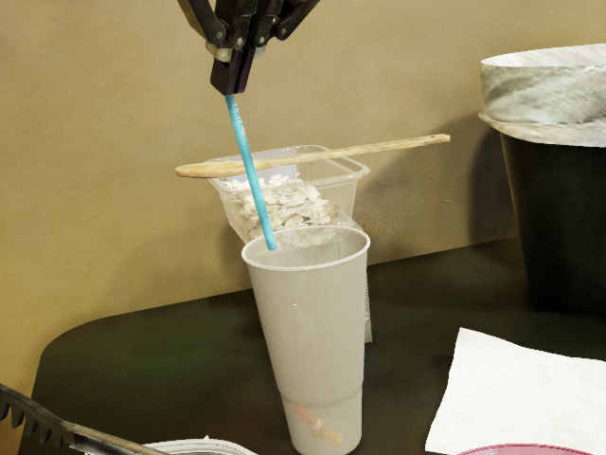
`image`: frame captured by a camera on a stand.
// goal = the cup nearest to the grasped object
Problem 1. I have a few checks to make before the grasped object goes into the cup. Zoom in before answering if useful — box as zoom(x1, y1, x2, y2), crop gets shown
zoom(150, 100, 450, 400)
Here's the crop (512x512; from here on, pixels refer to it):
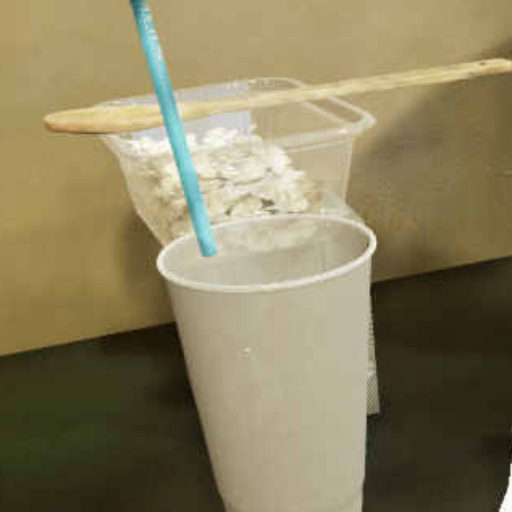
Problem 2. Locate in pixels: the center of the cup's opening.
(265, 247)
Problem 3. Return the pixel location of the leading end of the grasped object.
(210, 256)
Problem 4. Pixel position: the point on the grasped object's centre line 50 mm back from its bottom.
(179, 146)
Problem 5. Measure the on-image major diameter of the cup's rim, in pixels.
210 px
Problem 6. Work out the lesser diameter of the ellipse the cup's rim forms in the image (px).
67 px
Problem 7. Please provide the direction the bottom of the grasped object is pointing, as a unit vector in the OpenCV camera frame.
[0.27, 0.96, 0.02]
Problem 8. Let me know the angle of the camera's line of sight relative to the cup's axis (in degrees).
71.4 deg
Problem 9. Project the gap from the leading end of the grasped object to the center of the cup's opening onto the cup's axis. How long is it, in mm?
3 mm
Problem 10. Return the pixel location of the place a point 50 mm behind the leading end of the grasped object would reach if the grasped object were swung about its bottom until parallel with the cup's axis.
(197, 145)
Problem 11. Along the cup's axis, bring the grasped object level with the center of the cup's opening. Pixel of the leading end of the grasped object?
(211, 262)
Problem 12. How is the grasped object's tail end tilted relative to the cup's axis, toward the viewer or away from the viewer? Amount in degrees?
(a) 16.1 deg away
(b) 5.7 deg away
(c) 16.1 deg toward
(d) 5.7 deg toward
a
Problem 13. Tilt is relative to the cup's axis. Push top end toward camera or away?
toward
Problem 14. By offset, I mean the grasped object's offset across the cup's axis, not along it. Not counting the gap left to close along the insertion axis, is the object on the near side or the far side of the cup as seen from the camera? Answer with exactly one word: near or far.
near
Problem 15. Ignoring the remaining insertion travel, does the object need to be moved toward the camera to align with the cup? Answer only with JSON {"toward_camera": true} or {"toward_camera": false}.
{"toward_camera": false}
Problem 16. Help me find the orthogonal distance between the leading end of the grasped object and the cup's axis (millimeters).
28 mm
